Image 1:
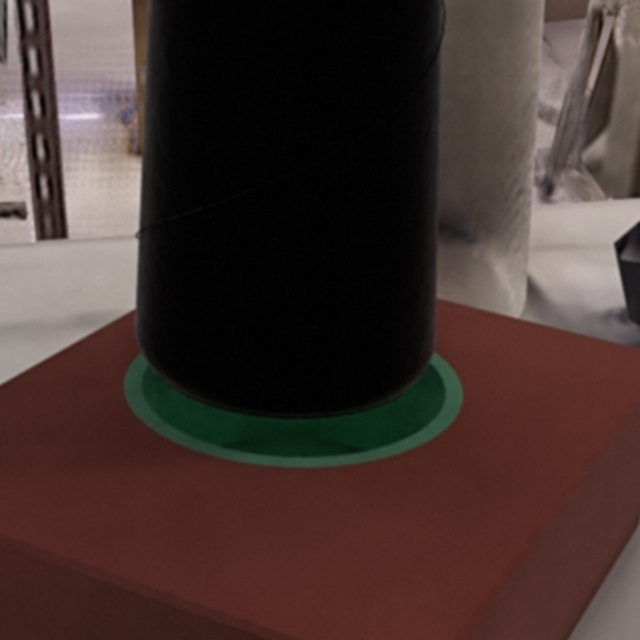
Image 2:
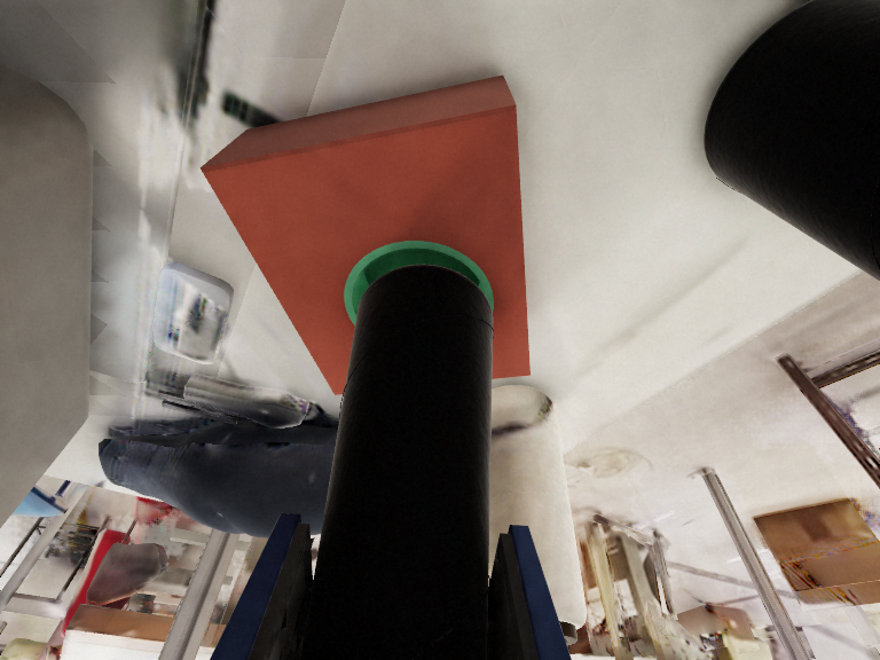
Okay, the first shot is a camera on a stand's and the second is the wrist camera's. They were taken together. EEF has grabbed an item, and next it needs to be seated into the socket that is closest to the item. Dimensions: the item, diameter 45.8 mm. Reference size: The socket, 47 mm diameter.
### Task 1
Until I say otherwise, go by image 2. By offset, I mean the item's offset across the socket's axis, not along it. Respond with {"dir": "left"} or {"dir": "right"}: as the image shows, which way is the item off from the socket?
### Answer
{"dir": "right"}

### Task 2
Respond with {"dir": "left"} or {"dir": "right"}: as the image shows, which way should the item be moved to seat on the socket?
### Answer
{"dir": "left"}

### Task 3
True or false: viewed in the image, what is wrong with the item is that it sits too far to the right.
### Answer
True
